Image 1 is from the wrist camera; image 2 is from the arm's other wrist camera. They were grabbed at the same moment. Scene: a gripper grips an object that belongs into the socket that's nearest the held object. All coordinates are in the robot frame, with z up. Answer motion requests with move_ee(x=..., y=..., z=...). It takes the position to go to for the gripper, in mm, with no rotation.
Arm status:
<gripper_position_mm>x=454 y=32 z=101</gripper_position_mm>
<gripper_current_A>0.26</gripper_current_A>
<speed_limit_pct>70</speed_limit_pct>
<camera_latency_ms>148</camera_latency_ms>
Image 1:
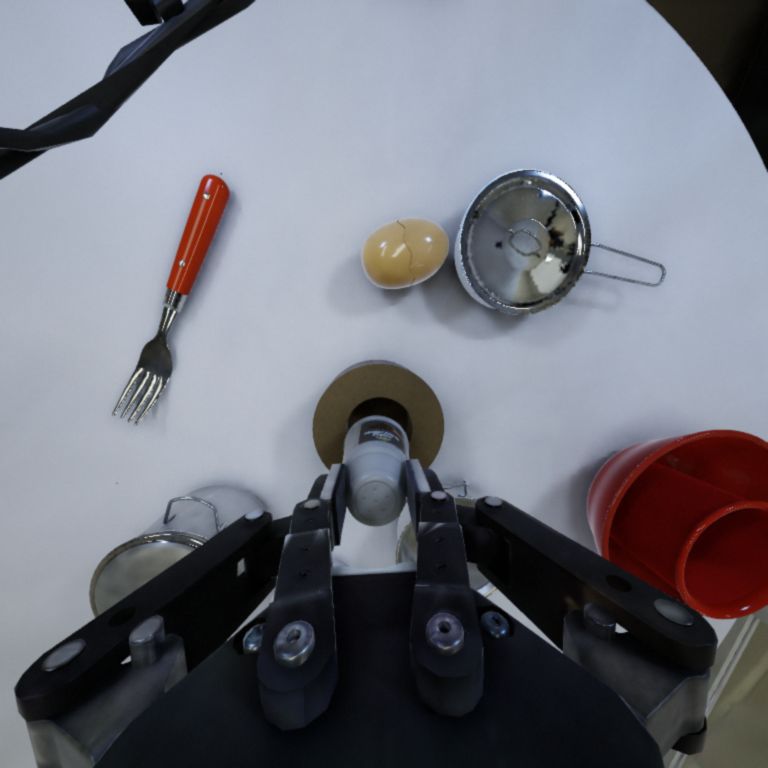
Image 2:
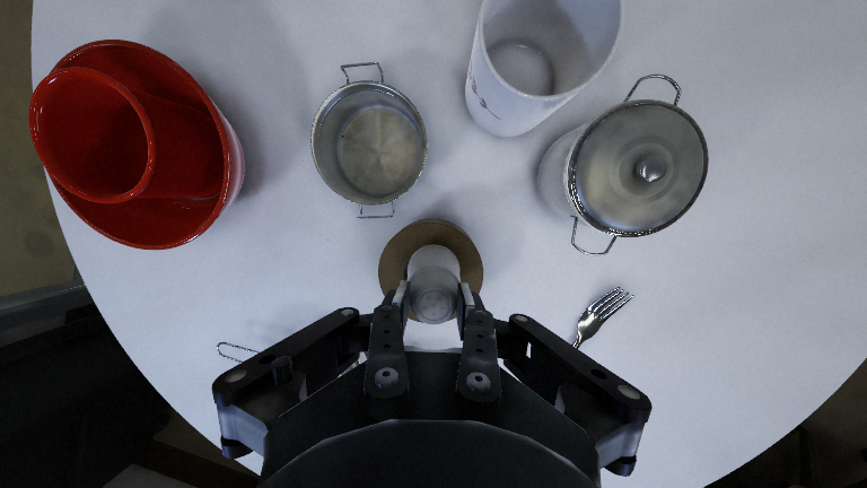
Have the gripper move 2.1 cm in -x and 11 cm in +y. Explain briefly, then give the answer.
Now at x=454 y=32 z=101
Move by x=-21 y=110 z=0
x: 454 - 21 = 433
y: 32 + 110 = 142
z: 101 + 0 = 101
So: move_ee(x=433, y=142, z=101)
